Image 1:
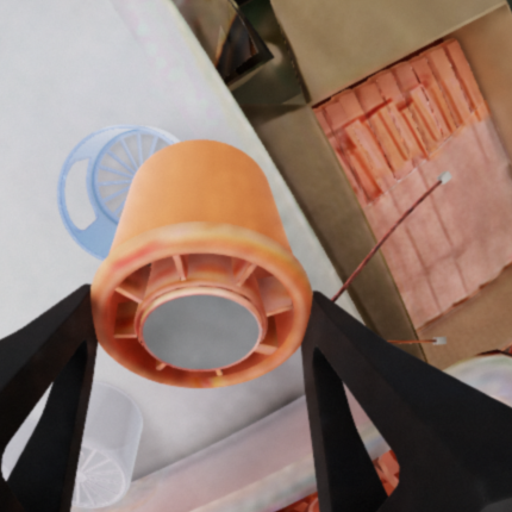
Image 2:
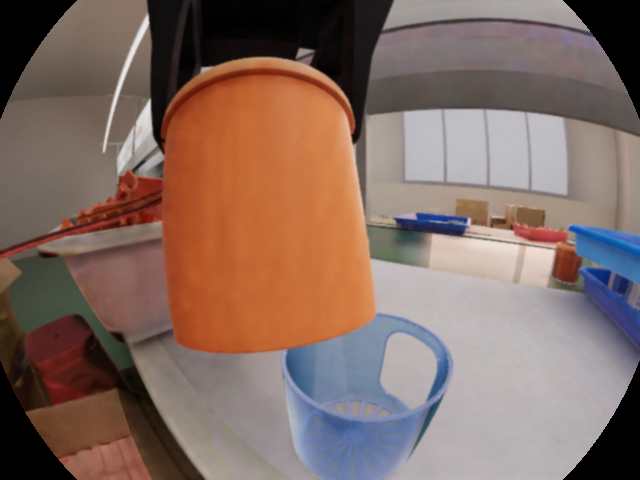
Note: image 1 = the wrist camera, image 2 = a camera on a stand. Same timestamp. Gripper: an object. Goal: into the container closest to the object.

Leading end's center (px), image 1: (200, 203)
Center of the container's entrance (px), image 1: (125, 197)
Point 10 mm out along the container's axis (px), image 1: (121, 201)
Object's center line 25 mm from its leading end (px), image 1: (200, 249)
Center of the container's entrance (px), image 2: (368, 351)
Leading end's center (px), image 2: (275, 326)
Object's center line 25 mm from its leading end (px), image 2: (263, 228)
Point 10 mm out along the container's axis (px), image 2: (372, 326)
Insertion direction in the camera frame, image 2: [0.00, 0.98, 0.20]
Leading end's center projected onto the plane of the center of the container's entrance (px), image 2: (280, 374)
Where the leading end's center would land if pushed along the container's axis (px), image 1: (200, 196)
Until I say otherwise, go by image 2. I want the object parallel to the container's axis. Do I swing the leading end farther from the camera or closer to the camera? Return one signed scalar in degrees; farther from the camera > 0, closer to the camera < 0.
21
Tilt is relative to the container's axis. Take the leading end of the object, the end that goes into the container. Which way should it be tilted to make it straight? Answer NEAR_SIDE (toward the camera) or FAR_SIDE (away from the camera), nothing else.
FAR_SIDE
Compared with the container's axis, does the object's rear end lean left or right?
Left
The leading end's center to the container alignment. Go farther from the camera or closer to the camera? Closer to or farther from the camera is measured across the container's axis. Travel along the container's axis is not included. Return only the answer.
Farther
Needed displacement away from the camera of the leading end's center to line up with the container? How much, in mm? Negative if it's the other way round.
12.0
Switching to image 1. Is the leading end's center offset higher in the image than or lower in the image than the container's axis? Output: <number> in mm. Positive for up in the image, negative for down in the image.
0.4
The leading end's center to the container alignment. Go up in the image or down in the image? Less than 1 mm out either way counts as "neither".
neither
